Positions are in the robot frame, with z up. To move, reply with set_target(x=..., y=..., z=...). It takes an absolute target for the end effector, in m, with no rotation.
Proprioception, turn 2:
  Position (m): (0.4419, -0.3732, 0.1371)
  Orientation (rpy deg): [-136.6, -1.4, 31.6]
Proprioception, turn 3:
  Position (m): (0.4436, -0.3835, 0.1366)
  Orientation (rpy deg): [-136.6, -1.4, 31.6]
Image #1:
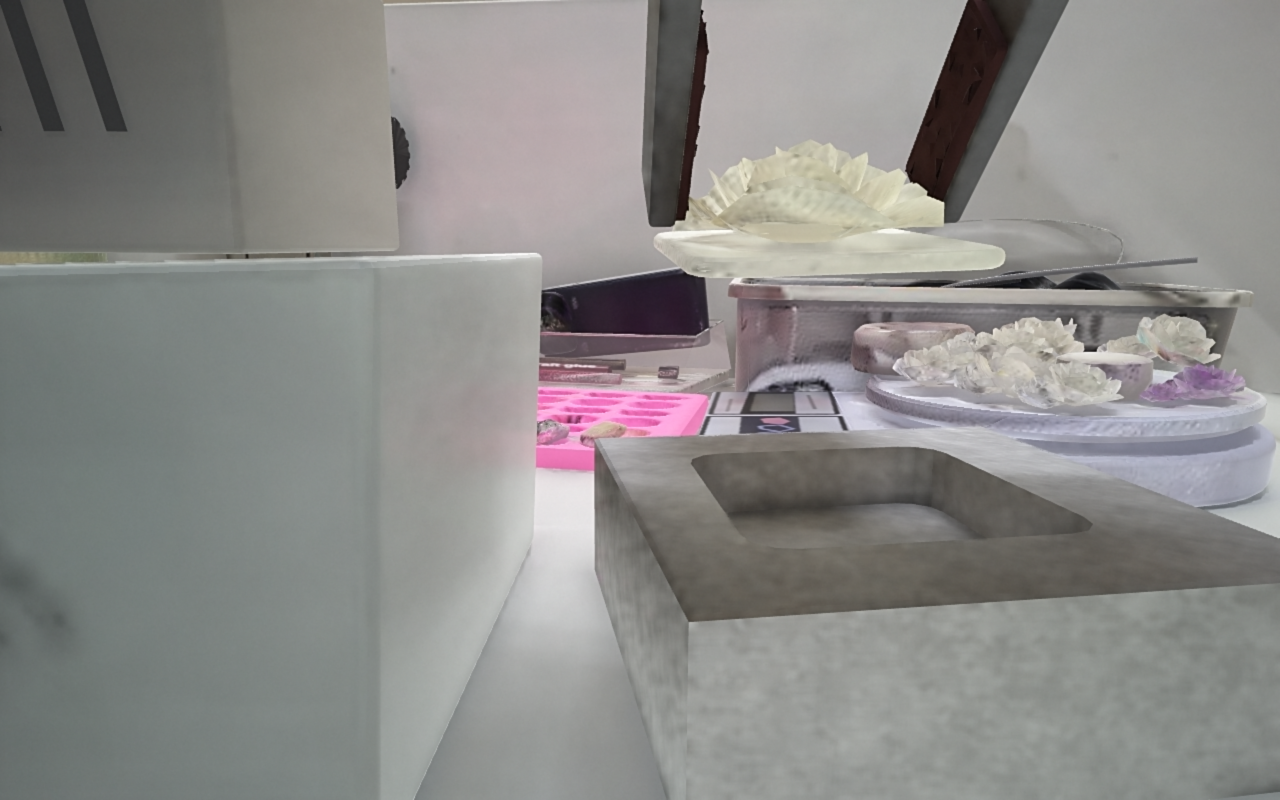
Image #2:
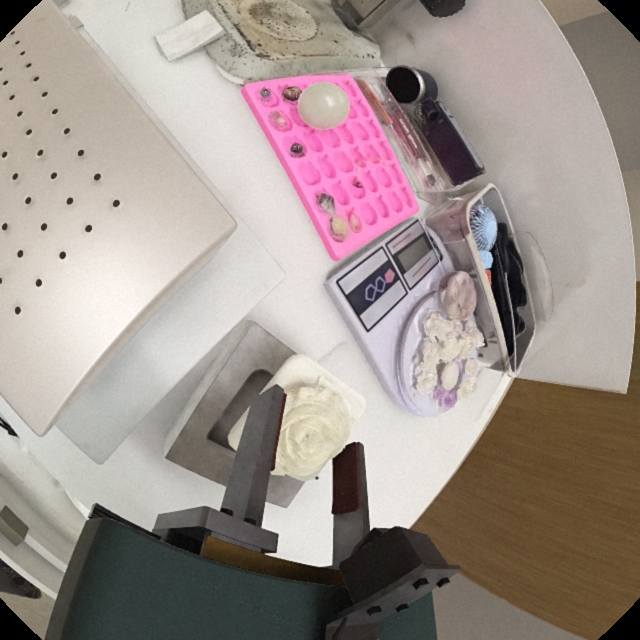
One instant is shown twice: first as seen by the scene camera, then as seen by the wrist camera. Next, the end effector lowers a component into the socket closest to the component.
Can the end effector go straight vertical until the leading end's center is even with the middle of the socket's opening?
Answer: set_target(x=0.4436, y=-0.3835, z=0.0900)
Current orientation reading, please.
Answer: [-136.6, -1.4, 31.6]
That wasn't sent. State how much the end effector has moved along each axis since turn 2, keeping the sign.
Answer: (0.0017, -0.0103, -0.0005)
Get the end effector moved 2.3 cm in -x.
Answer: set_target(x=0.4206, y=-0.3835, z=0.1366)
